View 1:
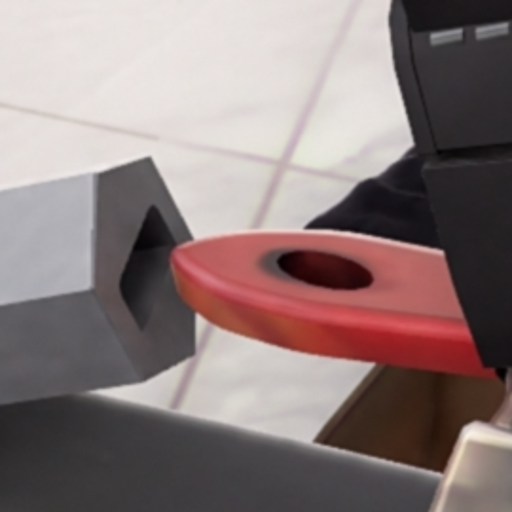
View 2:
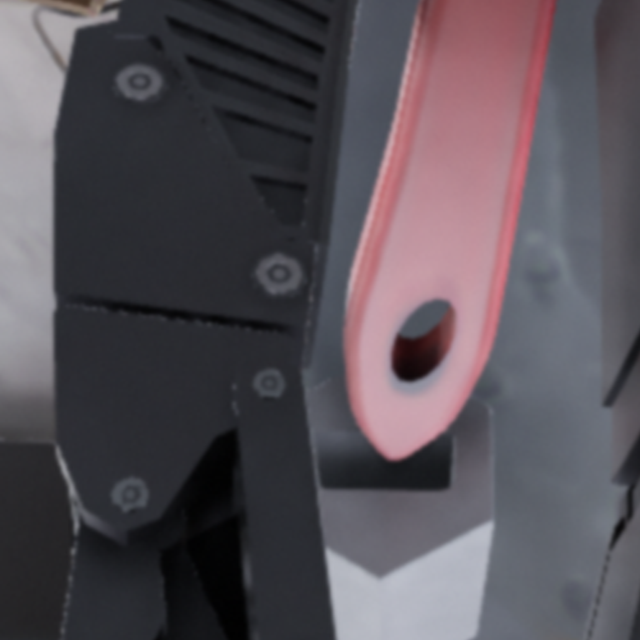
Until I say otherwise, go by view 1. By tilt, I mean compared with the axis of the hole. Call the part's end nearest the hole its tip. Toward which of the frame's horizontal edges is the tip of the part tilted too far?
Toward the top edge

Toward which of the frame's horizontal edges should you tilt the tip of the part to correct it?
Toward the bottom edge

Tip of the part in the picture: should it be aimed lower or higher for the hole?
lower

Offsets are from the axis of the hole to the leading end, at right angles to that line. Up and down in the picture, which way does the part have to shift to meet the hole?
Up

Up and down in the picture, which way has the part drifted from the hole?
Down

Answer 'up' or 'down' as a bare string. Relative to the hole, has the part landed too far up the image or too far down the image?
down

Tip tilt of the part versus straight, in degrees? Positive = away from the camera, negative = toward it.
-3°

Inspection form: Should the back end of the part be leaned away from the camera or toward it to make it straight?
The back end should be leaned 3° toward the camera.

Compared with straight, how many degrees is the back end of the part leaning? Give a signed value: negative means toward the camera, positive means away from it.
+3°

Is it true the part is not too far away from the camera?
Yes

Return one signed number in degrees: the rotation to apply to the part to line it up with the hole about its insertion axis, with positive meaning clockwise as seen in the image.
-2
